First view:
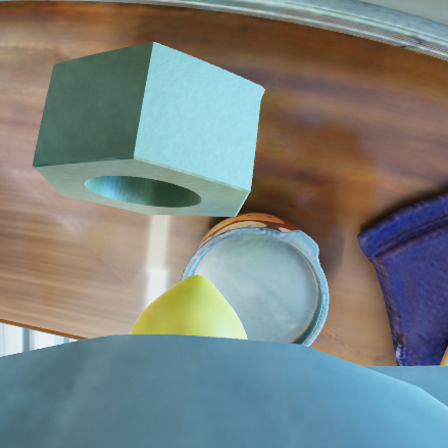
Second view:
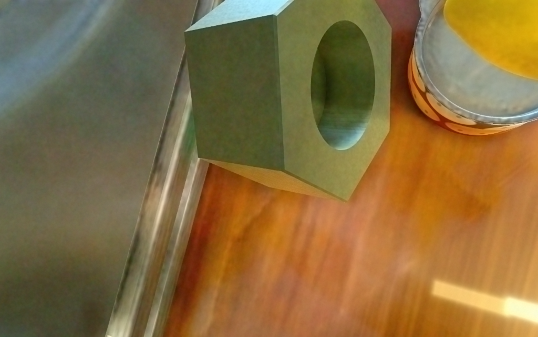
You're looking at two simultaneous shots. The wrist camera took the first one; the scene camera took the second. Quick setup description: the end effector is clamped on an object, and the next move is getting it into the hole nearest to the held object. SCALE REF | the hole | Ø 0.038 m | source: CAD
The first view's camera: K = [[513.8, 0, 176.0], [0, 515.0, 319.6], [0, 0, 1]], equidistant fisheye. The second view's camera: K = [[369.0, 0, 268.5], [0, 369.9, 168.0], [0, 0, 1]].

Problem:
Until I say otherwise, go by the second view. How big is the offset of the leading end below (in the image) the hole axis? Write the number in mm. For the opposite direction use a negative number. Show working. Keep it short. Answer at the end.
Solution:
Leading end at (444, 12), hole at (346, 87)
Gap along the axis ≈ 23.9 mm
Pushed straight in, it lands at (363, 24)
Its miss has a component of 61.7 px toward the top of the picture
Scale that way ≈ 3.41 px/mm
Offset = 61.7 / 3.41 = 18.1 mm
So: -18.1
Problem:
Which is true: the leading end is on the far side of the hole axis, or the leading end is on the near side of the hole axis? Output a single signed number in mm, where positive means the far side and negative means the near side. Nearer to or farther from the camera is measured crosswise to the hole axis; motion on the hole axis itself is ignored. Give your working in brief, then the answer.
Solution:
The second view: leading end at (444, 12), hole at (346, 87)
The first view: leading end at (198, 274), hole at (143, 192)
Let g be the gap along the axis, d the offset away from the second view's camera, and s the offset downward in the second view
s ≈ -18.1 mm
In the second view it looks 25.3 mm out along the axis: 0.87 g + 0.49 d + 0.04 s = 25.3
In the first view it looks 20.9 mm across the axis (right is positive): 0.61 d - 0.79 s = 20.9
Solving: g = 23.8 mm, d = 10.8 mm
So: +10.8
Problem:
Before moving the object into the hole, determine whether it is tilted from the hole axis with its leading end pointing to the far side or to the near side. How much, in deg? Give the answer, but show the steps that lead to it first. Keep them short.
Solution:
If it were straight, the object would be seen about 73° from end-on
It's seen about 70° from end-on
Its tail end leans 73 - 70 = 3° to the near side, so its leading end points to the far side
So: Far side, 3°
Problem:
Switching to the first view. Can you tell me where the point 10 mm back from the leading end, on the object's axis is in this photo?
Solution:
(194, 306)
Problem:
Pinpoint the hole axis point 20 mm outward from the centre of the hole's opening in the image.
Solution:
(134, 253)
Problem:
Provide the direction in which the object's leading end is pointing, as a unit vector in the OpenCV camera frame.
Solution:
[0.13, -0.99, 0.07]
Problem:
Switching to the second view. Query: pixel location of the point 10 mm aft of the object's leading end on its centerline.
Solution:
(486, 4)
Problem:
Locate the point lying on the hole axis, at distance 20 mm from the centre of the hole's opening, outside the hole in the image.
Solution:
(413, 85)
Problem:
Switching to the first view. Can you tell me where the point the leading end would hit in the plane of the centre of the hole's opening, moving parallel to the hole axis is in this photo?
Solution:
(208, 201)
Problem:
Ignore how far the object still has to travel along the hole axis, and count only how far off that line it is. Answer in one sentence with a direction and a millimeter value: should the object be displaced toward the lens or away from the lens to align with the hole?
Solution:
It should be displaced 1.2 mm away from the lens.
